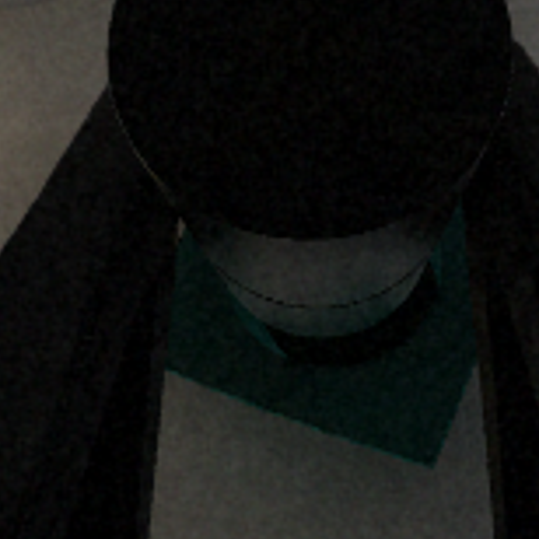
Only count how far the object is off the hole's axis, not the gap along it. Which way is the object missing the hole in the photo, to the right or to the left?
It's missing it to the left.

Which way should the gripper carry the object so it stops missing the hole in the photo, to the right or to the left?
It should carry it to the right.

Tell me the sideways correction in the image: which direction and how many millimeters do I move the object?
Right, 1.2 mm

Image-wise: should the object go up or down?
Down

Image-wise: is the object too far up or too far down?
Too far up

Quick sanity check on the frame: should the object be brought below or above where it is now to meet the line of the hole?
Below

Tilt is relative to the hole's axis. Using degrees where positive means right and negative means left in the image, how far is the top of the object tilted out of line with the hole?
4°

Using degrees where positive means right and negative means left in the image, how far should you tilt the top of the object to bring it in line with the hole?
-4°

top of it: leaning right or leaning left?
right
